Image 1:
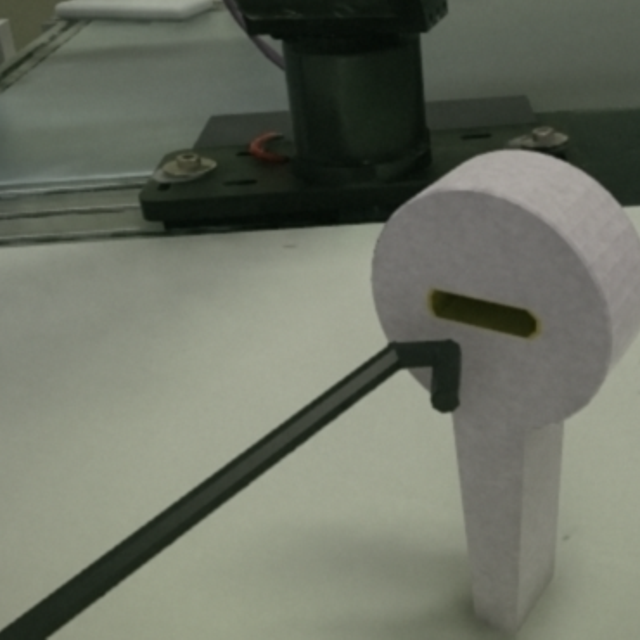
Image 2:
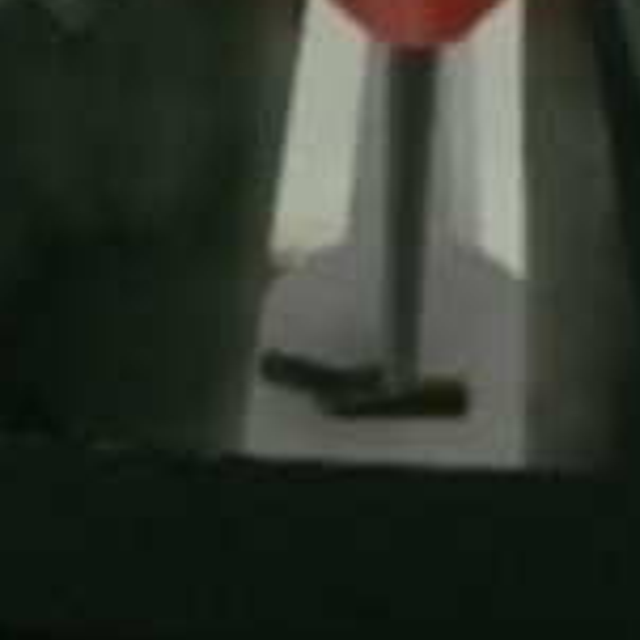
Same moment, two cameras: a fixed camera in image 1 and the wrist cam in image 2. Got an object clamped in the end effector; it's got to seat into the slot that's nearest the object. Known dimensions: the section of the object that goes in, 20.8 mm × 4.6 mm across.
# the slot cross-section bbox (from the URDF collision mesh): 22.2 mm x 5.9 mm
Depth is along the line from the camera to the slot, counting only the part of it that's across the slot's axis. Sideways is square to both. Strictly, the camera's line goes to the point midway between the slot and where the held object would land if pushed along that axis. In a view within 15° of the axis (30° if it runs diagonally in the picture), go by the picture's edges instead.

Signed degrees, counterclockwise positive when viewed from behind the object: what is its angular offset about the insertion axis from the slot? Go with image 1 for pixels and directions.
+5
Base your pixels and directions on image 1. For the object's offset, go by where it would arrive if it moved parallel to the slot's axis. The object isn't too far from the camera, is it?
No, it isn't.
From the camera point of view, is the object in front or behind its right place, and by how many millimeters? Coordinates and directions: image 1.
In front, 3.4 mm
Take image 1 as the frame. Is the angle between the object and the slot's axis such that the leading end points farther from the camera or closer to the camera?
Closer
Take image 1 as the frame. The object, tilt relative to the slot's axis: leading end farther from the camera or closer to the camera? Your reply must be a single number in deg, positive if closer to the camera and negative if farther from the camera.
16
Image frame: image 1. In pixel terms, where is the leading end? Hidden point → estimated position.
(456, 346)
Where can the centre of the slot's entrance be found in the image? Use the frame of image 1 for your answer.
(482, 313)
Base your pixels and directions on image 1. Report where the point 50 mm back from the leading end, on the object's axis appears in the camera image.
(227, 524)
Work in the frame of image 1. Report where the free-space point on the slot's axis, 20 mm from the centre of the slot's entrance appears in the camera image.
(429, 365)
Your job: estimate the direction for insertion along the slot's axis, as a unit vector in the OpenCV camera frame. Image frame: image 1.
[0.52, -0.38, 0.77]
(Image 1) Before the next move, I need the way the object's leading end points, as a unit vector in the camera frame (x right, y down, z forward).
[0.70, -0.46, 0.55]
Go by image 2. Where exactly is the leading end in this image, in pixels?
(341, 394)
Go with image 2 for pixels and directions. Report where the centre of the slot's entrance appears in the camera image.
(390, 398)
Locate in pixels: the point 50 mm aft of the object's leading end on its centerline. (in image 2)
(335, 256)
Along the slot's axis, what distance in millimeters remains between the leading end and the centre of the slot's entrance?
15.3 mm
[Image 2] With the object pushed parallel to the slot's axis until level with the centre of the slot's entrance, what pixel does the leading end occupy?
(370, 412)
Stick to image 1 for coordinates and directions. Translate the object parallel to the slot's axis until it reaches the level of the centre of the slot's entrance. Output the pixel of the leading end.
(495, 307)
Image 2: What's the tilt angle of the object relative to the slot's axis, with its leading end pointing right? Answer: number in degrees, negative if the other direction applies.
-15
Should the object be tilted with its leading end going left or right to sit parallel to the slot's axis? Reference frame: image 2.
Right
